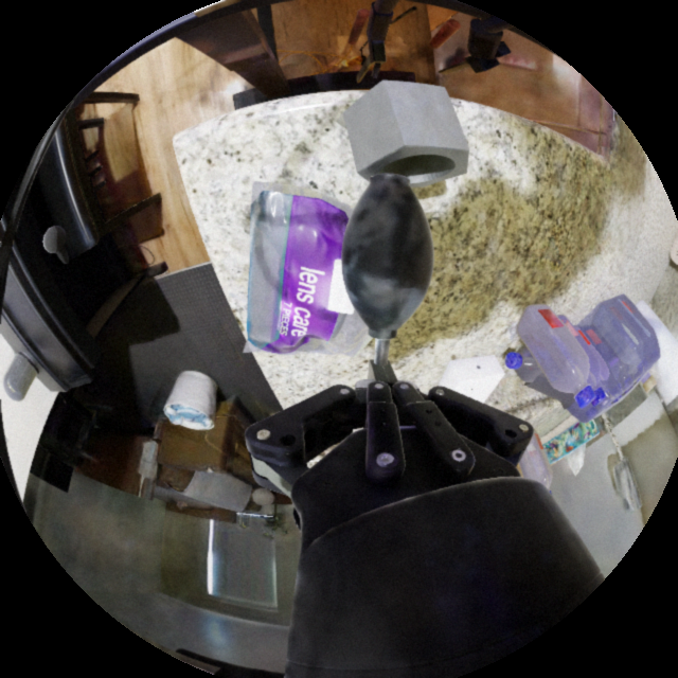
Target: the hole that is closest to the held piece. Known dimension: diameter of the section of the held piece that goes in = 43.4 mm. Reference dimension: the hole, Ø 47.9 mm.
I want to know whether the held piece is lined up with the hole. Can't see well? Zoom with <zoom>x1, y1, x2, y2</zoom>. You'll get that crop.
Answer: <zoom>200, 150, 480, 430</zoom>
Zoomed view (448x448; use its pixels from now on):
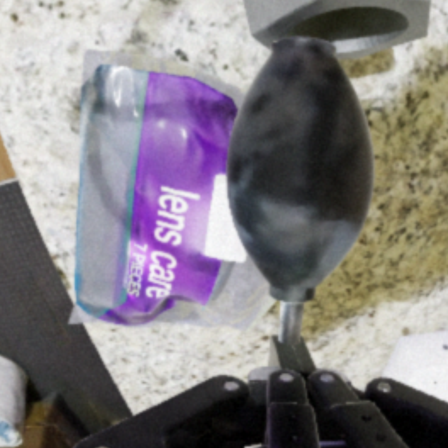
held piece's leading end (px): (303, 45)
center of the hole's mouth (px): (347, 32)
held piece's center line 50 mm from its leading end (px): (300, 177)
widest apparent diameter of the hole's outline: 124 px
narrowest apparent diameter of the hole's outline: 44 px
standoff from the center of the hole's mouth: 5.1 mm
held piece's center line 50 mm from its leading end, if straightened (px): (328, 176)
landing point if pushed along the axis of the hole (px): (300, 33)
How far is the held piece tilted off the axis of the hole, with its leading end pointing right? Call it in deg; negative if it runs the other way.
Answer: 12
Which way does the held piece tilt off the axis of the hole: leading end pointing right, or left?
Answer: right
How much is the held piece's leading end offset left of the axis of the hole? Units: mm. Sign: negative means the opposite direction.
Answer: 17.3
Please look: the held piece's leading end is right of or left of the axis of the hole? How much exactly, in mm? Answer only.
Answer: left, 17.3 mm
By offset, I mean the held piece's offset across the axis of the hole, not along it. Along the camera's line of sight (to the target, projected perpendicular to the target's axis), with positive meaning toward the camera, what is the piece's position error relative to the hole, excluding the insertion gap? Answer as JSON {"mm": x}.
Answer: {"mm": 7.4}
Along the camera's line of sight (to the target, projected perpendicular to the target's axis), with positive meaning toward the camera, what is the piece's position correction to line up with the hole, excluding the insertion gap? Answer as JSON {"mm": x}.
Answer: {"mm": -7.4}
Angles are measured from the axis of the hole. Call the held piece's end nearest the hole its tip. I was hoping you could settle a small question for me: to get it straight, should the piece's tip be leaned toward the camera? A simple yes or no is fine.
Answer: No
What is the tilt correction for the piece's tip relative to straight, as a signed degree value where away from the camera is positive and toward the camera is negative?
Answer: +2°
